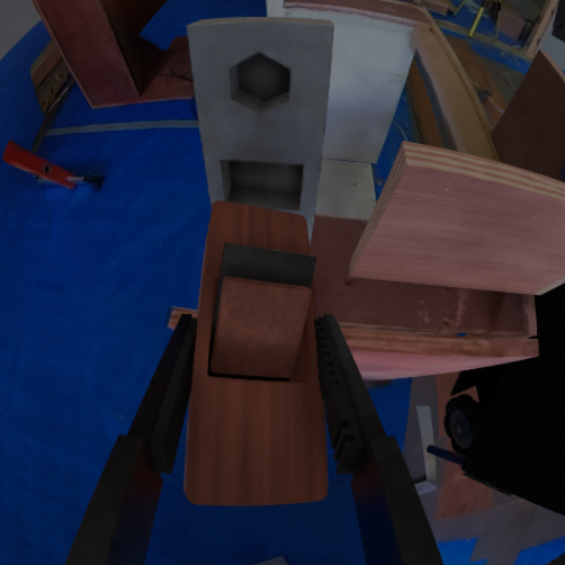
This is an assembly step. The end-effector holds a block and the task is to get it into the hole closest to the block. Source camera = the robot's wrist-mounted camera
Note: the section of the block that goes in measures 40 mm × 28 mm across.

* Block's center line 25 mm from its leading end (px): [252, 275]
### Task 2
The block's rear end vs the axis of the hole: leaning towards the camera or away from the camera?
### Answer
Away
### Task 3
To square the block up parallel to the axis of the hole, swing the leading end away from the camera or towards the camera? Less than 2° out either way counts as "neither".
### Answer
Away
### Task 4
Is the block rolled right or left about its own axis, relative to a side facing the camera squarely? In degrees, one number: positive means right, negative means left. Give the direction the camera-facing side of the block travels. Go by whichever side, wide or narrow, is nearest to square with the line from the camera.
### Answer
13
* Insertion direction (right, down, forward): [0.16, -0.76, 0.63]
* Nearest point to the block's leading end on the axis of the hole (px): [252, 223]
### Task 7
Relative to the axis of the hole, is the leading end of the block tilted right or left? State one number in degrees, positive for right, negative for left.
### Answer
-9
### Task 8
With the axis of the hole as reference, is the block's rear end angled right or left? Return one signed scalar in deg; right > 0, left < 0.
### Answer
9
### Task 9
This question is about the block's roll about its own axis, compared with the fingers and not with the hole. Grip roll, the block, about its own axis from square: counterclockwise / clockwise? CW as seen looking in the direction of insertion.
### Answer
Clockwise
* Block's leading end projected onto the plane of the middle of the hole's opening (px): [262, 190]
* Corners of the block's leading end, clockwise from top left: [213, 199], [305, 215], [286, 253], [205, 241]
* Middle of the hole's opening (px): [261, 185]
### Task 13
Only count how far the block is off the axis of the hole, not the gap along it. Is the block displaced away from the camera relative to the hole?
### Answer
Yes
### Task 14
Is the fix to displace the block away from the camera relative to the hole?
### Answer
No
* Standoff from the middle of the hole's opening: 29.0 mm
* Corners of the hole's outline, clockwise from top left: [219, 159], [303, 164], [299, 210], [224, 204]
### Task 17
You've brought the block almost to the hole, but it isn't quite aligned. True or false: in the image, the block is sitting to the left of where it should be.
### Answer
False
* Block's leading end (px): [253, 229]
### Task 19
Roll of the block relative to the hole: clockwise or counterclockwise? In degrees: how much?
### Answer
15° clockwise
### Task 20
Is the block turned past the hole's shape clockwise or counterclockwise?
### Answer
clockwise
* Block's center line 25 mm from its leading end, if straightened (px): [243, 272]
